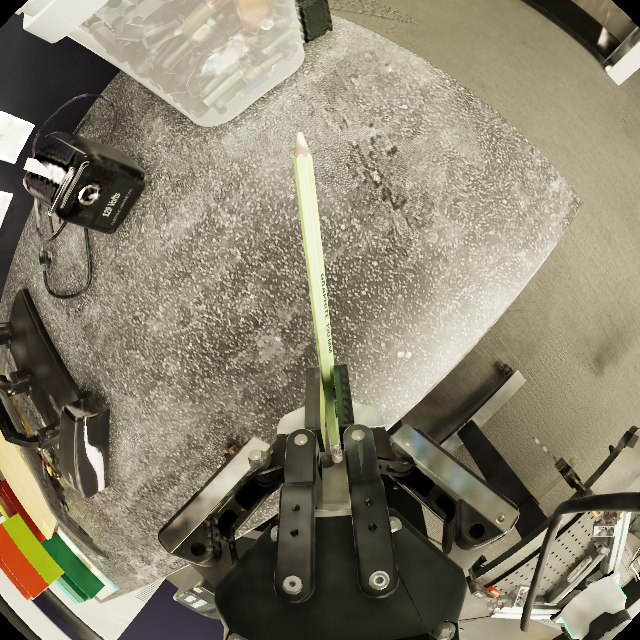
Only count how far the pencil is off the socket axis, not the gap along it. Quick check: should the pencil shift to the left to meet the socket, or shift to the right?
It should shift to the left.
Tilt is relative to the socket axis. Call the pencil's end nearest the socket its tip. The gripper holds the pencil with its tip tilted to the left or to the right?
The tip is tilted to the left.
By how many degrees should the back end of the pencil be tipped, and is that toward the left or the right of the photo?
4°, toward the left.
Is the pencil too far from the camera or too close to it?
Too close to the camera, by 3 mm.
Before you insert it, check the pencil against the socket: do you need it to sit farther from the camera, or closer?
Farther
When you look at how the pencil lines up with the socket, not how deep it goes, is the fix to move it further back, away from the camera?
Yes
